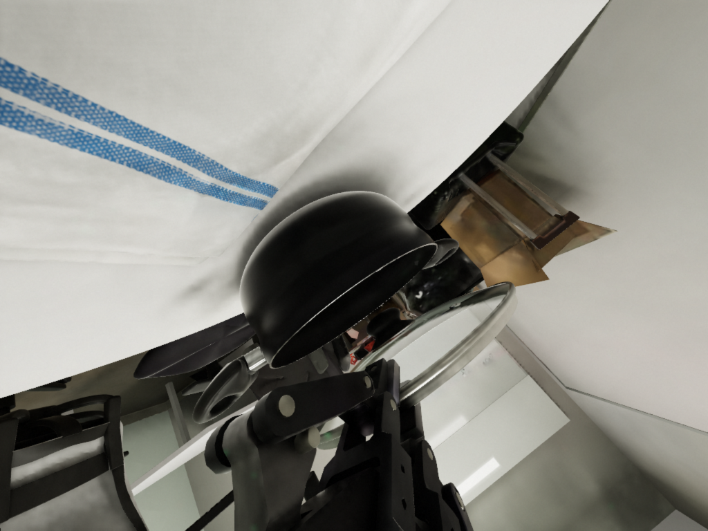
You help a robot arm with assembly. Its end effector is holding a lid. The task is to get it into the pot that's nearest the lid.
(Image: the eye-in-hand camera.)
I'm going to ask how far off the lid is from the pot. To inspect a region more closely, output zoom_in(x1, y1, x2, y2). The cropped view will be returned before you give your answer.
zoom_in(190, 80, 560, 450)
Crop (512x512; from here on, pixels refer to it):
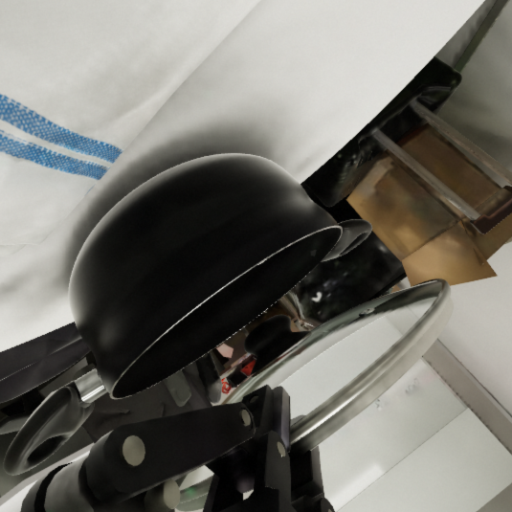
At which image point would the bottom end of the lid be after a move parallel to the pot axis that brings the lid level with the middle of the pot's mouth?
(245, 303)
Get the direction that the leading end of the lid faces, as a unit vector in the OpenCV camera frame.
[-0.56, -0.77, 0.31]
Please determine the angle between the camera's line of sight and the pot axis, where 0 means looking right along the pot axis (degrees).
82°
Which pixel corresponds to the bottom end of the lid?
(260, 324)
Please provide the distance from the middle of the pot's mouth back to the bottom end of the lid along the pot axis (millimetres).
21.1 mm
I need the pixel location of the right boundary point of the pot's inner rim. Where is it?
(337, 241)
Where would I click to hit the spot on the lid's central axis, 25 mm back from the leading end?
(278, 349)
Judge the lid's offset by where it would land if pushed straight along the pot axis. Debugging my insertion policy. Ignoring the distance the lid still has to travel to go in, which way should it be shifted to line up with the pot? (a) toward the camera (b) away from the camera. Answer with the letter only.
b
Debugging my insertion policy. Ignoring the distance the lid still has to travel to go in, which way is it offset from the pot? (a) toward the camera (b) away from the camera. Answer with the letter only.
a
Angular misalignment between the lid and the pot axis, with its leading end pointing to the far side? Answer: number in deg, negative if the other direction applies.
-1
